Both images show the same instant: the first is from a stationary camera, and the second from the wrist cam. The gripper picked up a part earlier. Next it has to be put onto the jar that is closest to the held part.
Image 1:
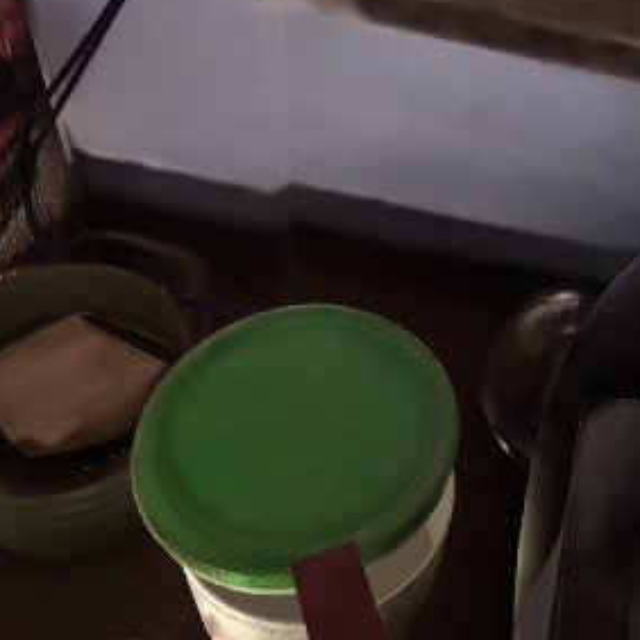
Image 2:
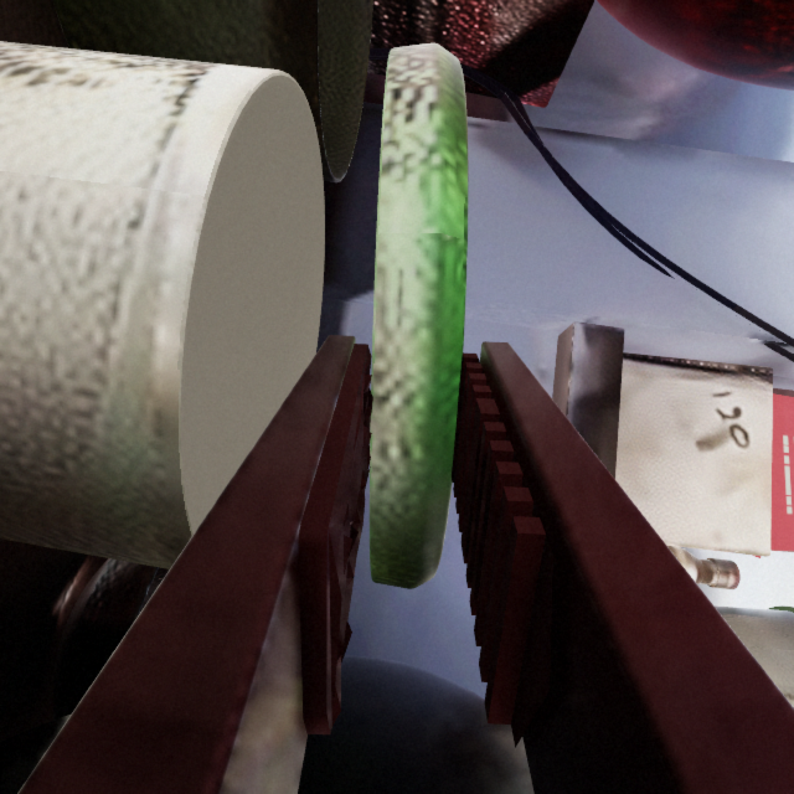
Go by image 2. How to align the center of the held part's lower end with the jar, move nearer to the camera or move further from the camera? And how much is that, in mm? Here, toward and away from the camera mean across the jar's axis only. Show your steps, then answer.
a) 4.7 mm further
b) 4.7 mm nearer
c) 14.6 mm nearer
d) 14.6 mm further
Image 2: leading end at (383, 331), jar at (279, 338)
Image 1: leading end at (302, 442), jar at (316, 484)
Let g be the gap along the axis, d the offset away from image 2's camera, and s the offset downward in image 2
s ≈ -5.2 mm
In image 2 it looks 25.1 mm out along the axis: 0.97 g + 0.23 d = 25.1
In image 1 it looks 16.2 mm out along the axis: 0.47 g + 0.88 d - 0.08 s = 16.2
Solving: g = 24.8 mm, d = 4.7 mm
Answer: b

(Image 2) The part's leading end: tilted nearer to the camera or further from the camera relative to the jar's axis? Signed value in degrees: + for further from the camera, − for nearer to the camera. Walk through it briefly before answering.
If it were straight, the part would be seen about 87° from end-on
It's seen about 88° from end-on
Its rear end leans 88 - 87 = 1° further from the camera, so its leading end points nearer to the camera
Answer: -1

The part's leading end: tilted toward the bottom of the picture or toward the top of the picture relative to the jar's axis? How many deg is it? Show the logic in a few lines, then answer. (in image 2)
Leading end at (383, 331)
10 mm back along its center line: (423, 333)
If it were straight, that would be at (423, 337)
The difference has a component of 4.1 px toward the top of the picture
At about 4.01 px/mm, that's 4.1 / 4.01 = 1.0 mm
Its rear end leans asin(1.0 / 10) = 6° that way, so its leading end points toward the bottom of the picture
Answer: Down, 6°
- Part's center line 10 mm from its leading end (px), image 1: (299, 428)
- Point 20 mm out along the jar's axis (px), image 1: (315, 459)
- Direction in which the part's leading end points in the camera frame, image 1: [-0.05, 0.69, 0.72]
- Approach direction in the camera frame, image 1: [-0.16, 0.68, 0.72]
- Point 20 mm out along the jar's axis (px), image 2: (361, 349)
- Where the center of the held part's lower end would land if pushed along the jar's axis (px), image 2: (286, 317)
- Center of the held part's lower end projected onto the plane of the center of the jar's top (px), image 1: (304, 474)

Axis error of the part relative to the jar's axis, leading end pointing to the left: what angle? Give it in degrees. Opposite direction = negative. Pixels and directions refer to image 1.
-6

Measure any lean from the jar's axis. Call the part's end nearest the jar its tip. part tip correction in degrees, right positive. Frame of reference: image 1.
-6
